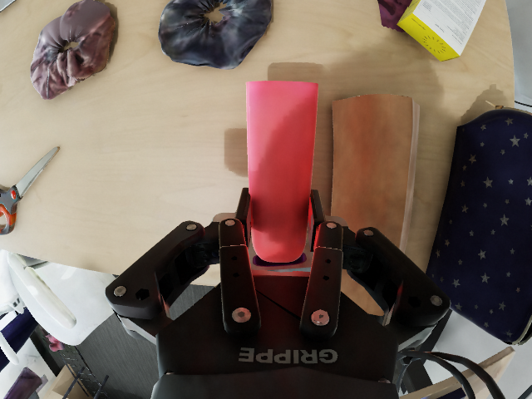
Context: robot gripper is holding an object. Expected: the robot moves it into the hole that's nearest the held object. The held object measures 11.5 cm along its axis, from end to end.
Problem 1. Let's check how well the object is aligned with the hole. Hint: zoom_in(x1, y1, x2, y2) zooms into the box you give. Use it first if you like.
zoom_in(200, 70, 450, 320)
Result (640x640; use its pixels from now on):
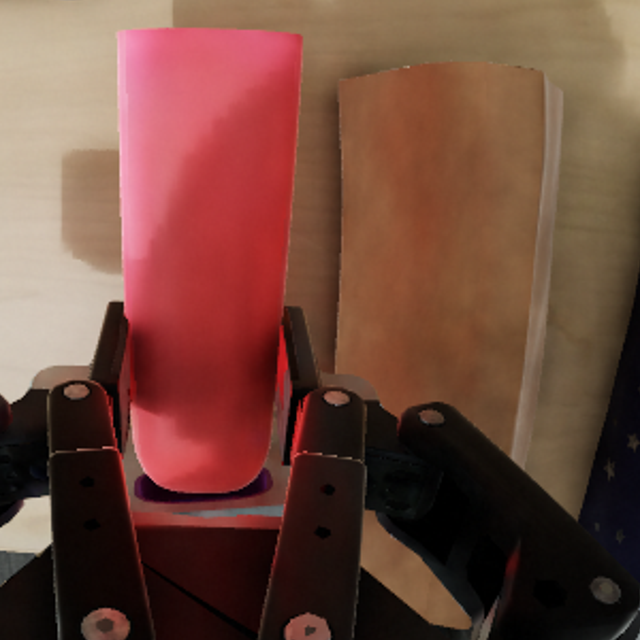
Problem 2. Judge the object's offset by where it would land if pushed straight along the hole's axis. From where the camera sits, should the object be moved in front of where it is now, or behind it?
behind
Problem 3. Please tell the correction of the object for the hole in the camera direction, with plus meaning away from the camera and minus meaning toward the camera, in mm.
+6.5 mm
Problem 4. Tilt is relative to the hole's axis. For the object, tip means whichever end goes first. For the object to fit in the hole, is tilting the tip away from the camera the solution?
No
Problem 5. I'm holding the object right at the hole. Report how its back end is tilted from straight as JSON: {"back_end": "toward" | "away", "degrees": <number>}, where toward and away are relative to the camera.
{"back_end": "toward", "degrees": 2.7}
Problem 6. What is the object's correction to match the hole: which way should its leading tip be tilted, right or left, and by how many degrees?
Right, 4.6 degrees
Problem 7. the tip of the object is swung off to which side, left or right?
left
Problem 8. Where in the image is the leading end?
[202, 483]
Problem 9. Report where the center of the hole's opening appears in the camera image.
[203, 482]
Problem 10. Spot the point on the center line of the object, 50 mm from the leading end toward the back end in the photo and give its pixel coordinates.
[207, 308]
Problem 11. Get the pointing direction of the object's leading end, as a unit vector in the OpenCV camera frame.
[-0.01, 0.94, 0.34]
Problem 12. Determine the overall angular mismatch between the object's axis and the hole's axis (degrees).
5.3°
